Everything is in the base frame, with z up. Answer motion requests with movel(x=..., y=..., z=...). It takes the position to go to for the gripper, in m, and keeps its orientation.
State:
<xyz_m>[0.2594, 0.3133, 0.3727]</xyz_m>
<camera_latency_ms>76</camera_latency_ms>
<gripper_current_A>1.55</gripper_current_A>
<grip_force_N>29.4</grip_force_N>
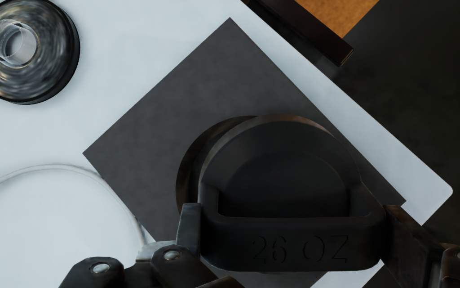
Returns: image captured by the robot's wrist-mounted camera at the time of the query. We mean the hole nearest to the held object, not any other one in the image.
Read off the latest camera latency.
76 ms
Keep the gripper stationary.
movel(x=0.2594, y=0.3133, z=0.3727)
